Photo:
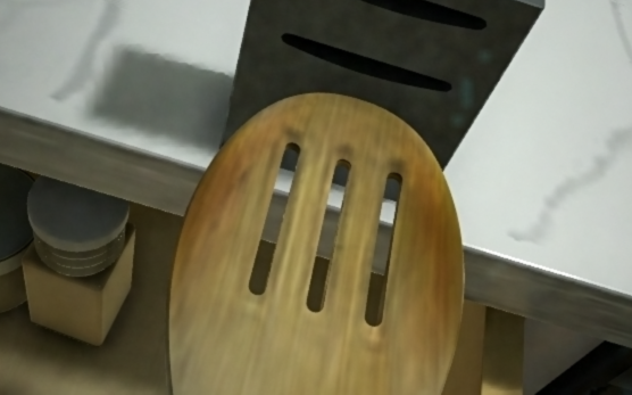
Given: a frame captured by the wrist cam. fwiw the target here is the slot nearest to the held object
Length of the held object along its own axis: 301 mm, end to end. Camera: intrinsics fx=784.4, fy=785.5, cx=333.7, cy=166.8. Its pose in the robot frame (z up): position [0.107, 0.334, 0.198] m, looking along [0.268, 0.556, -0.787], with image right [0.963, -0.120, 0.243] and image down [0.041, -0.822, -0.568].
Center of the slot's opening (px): (366, 65)
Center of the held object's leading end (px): (358, 100)
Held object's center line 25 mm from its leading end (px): (341, 180)
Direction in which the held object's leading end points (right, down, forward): [0.17, -0.78, 0.60]
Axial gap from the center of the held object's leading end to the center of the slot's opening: 15.7 mm
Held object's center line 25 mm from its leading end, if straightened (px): (341, 179)
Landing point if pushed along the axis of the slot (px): (367, 56)
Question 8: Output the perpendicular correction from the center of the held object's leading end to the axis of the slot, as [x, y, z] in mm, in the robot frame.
[0.6, -0.2, -3.4]
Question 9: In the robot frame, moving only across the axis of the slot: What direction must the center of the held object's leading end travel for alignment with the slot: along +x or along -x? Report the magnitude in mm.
+x, 0.6 mm
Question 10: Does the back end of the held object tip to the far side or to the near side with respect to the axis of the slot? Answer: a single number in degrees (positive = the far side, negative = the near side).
0.6
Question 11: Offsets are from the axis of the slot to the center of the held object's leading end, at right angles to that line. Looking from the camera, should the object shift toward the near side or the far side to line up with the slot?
Far side
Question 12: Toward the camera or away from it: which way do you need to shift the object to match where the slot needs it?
Away
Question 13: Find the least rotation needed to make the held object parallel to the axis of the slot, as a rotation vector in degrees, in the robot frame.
[-1, 0, 0]
